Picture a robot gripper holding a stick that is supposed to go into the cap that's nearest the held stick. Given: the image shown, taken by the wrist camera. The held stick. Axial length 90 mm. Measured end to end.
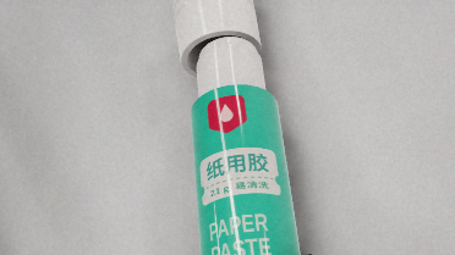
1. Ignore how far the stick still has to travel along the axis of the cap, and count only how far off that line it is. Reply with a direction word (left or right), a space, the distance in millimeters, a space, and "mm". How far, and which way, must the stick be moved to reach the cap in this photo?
left 2.0 mm
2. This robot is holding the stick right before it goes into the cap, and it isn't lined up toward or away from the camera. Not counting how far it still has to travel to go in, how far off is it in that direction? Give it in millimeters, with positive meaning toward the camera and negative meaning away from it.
+3.1 mm
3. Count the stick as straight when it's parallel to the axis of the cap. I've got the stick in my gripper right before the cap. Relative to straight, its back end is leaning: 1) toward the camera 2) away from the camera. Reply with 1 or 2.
1
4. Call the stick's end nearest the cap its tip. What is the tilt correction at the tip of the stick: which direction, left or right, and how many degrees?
Left, 3°
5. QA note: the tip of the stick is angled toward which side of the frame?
Right
